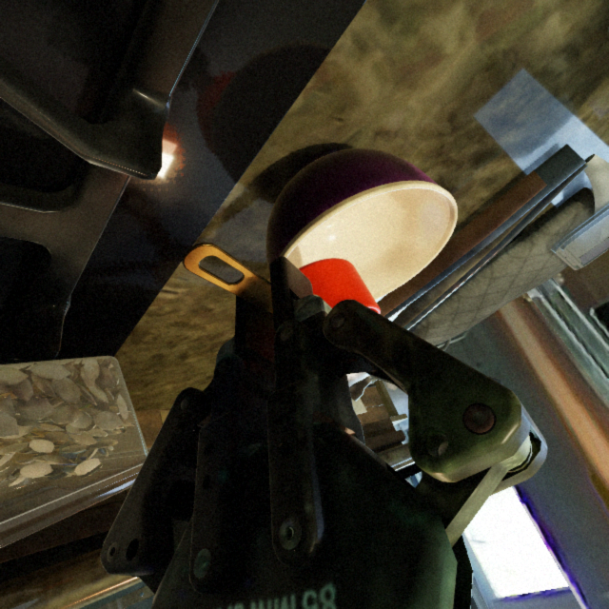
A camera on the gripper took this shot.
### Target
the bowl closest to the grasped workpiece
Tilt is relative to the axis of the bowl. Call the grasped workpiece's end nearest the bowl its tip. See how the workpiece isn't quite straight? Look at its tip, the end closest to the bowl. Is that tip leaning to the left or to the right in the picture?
Left
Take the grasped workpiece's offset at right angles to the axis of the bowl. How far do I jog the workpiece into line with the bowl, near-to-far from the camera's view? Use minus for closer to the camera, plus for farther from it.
+12.6 mm
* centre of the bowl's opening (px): (365, 263)
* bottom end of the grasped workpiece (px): (310, 285)
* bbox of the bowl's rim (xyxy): [276, 189, 454, 315]
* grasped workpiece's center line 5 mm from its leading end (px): (313, 292)
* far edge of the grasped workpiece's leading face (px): (320, 300)
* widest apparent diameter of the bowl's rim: 198 px
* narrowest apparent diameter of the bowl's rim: 93 px
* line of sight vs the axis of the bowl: 62 degrees
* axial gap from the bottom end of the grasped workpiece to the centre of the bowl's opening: 0.0037 m
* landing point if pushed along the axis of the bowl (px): (307, 280)
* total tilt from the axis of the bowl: 4 degrees
